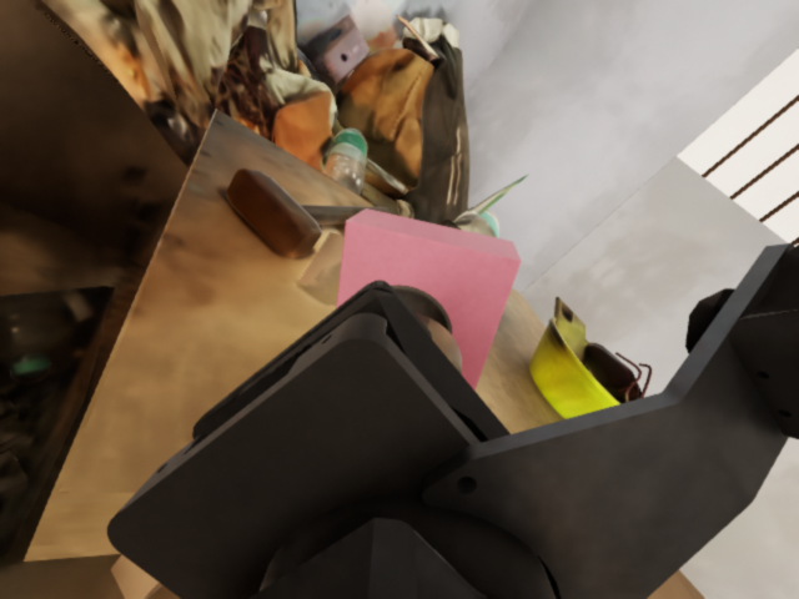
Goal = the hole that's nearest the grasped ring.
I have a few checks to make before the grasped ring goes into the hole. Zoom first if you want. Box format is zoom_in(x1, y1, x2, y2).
zoom_in(330, 200, 590, 460)
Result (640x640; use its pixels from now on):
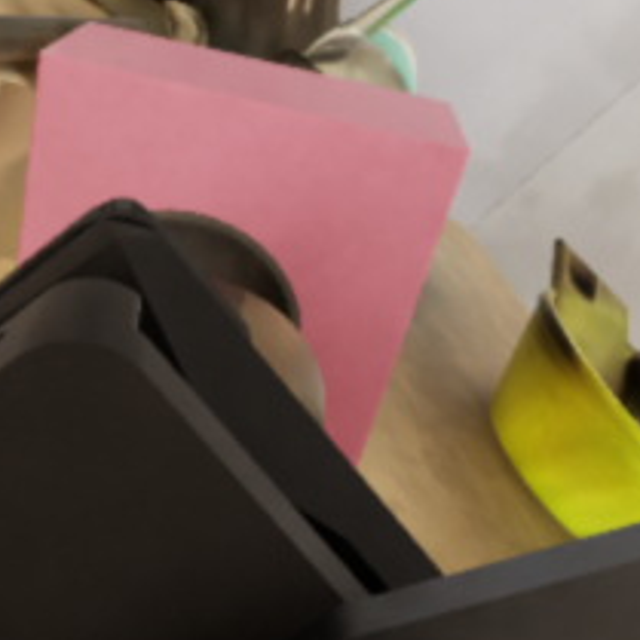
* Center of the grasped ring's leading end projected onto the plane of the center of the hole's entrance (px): (214, 302)
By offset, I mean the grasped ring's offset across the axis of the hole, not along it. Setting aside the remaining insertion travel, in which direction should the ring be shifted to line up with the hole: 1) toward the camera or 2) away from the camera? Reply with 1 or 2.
2
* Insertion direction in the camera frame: [0.19, -0.41, 0.89]
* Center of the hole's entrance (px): (176, 324)
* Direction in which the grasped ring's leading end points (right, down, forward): [0.17, -0.40, 0.90]
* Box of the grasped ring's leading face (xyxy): [54, 272, 324, 504]
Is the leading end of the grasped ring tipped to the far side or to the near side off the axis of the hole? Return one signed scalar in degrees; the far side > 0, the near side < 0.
1
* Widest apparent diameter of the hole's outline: 229 px
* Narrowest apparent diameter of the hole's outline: 196 px
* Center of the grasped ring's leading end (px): (185, 396)
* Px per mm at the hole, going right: 3.9
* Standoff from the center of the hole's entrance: 40.8 mm
